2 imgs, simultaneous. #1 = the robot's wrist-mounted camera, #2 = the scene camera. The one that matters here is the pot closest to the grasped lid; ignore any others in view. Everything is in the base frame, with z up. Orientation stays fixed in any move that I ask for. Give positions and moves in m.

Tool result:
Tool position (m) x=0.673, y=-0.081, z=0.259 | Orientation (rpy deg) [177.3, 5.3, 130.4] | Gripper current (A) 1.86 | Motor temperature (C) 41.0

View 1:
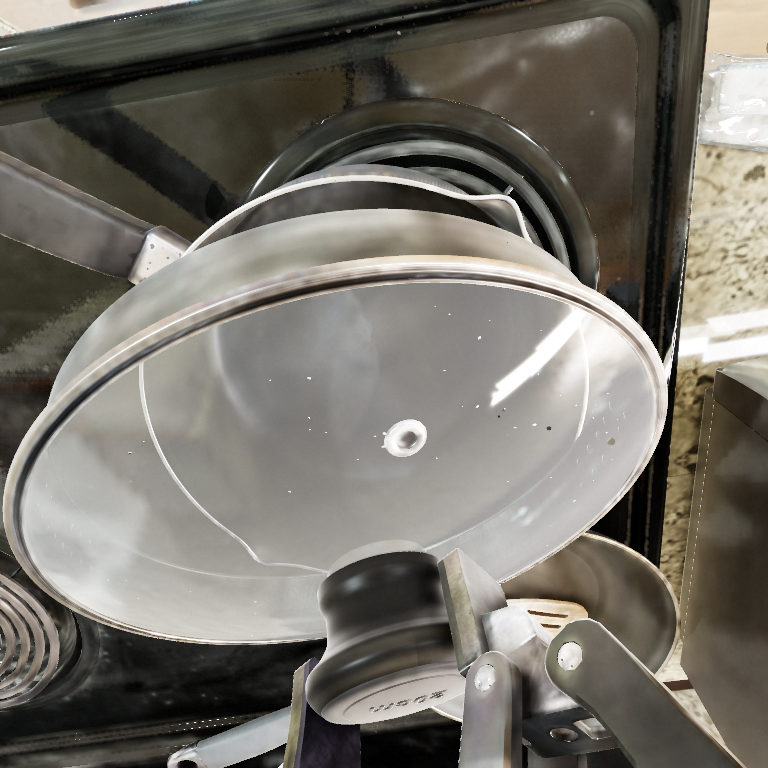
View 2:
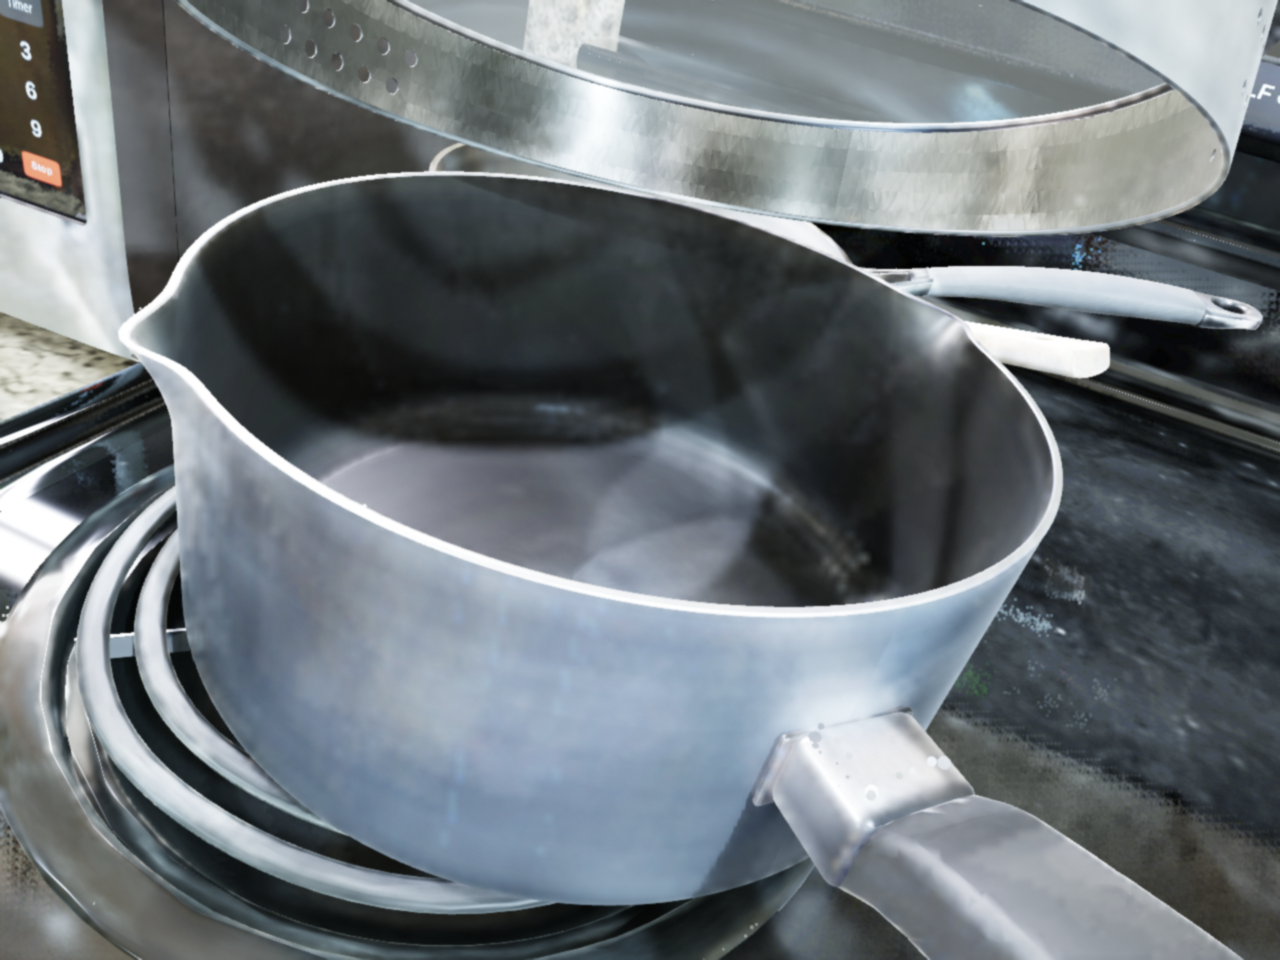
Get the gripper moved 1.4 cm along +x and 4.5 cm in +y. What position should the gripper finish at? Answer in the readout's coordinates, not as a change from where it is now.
x=0.687, y=-0.036, z=0.259

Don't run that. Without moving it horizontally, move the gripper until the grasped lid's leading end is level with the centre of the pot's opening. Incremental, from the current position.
x=0.000, y=0.000, z=-0.048
